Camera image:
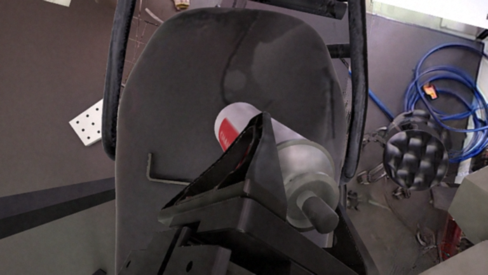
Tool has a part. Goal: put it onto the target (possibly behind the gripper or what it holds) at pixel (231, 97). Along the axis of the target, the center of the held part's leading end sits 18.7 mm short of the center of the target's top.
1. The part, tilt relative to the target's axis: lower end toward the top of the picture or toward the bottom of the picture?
up
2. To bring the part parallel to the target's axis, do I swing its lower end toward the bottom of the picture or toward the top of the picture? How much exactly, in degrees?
down, 22.1°
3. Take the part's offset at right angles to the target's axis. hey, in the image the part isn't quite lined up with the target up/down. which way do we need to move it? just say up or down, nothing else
up
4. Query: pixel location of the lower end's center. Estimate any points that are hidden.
[239, 126]
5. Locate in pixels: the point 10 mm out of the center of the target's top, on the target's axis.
[231, 95]
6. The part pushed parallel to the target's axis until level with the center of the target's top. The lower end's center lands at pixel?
[239, 128]
